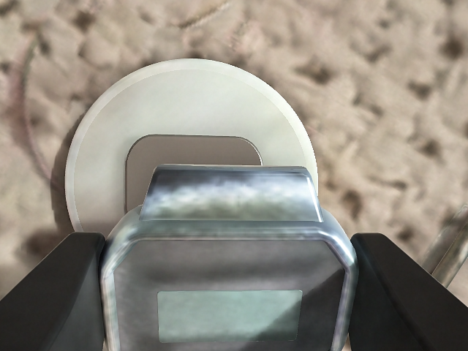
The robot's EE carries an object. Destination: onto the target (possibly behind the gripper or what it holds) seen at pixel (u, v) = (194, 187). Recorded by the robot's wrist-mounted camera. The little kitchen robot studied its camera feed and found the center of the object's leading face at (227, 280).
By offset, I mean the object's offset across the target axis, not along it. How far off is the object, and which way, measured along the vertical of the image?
10 mm toward the bottom
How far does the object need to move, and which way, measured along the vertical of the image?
10 mm toward the top
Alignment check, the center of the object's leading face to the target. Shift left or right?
Left
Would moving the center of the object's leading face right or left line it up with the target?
Left
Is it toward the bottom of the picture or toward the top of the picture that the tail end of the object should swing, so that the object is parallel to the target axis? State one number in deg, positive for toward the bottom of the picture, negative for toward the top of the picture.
-17
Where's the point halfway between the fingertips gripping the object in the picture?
(214, 256)
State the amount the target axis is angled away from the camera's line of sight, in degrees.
10
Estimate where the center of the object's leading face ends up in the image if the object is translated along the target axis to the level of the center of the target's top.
(225, 231)
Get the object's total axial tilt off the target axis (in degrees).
17
